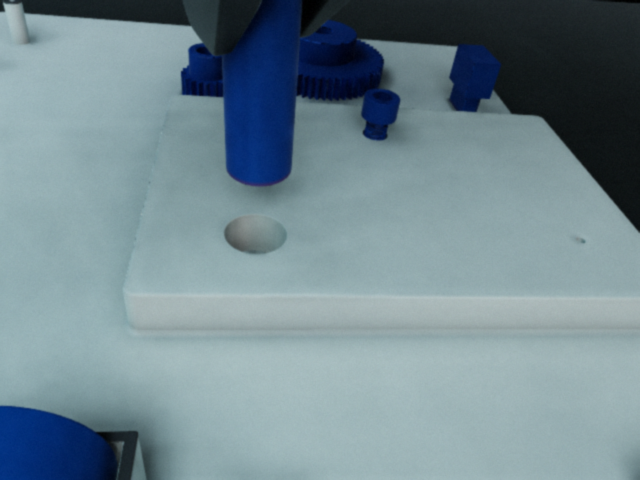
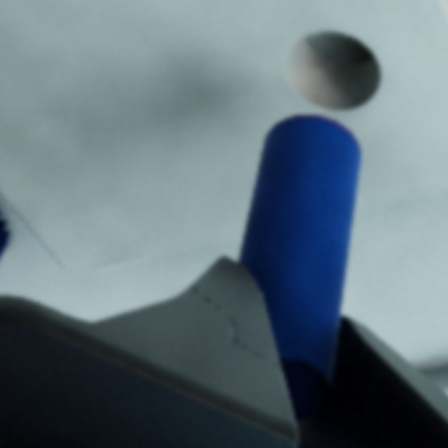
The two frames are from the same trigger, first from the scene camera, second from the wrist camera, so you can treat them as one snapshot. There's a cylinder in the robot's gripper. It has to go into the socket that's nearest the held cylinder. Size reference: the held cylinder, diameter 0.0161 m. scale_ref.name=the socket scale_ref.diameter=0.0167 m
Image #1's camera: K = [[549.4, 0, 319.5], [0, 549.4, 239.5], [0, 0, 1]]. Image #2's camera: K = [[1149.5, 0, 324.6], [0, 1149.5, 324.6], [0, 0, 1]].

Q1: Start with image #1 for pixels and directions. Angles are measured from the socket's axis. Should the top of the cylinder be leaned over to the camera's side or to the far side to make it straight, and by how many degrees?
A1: To the far side, 3 degrees.
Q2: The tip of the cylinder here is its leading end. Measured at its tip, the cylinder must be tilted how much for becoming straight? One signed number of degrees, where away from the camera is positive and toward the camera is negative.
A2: -3°
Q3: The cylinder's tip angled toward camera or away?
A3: away
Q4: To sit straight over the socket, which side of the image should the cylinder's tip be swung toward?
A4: Left
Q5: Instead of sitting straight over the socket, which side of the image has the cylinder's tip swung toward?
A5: Right
